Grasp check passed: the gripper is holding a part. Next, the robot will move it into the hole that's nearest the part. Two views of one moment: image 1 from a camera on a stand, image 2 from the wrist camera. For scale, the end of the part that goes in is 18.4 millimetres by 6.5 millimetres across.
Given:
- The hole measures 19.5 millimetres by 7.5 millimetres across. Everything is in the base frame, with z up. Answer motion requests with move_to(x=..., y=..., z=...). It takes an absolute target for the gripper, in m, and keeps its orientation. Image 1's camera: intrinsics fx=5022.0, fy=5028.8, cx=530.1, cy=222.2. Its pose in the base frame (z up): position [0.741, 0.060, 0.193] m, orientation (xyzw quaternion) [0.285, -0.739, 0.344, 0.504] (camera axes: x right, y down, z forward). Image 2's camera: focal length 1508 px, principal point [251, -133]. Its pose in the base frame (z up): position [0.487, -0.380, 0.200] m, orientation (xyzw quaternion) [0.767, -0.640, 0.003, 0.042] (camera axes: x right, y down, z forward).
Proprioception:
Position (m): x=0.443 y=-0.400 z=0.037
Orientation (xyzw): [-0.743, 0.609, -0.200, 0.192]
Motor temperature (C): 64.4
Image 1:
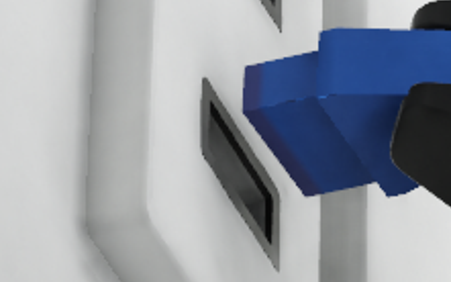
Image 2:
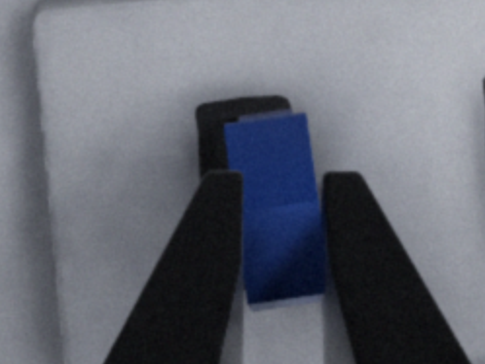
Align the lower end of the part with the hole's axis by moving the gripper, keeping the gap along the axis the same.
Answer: move_to(x=0.440, y=-0.397, z=0.037)
